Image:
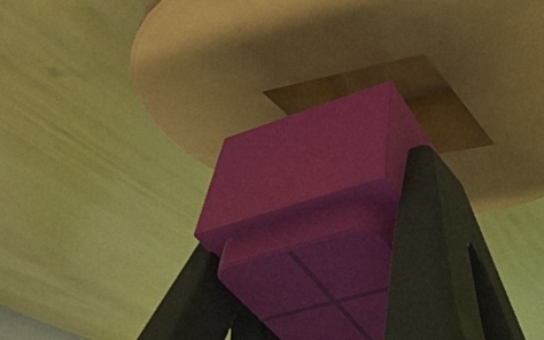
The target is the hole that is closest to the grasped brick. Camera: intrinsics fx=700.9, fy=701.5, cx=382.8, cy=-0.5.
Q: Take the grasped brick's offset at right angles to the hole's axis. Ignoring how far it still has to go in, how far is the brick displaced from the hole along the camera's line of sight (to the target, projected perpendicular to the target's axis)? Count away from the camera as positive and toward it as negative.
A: -2 mm
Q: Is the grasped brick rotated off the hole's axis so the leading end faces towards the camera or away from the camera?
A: Away
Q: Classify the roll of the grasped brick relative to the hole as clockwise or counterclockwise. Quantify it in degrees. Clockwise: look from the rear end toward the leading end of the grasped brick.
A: 0 degrees
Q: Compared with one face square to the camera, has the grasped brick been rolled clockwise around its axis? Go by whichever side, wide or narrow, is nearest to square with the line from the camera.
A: No
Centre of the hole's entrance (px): x=382, y=119
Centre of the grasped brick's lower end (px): x=350, y=171
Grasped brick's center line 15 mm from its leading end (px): x=341, y=246
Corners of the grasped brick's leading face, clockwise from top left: x=222, y=138, x=391, y=80, x=470, y=203, x=316, y=246
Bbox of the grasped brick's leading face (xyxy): [222, 80, 470, 246]
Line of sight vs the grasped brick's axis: 49 degrees
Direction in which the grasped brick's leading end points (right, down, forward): [0.05, -0.57, 0.82]
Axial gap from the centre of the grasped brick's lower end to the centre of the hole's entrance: 12 mm
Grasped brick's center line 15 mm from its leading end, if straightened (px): x=340, y=258
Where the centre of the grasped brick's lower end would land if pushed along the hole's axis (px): x=356, y=110
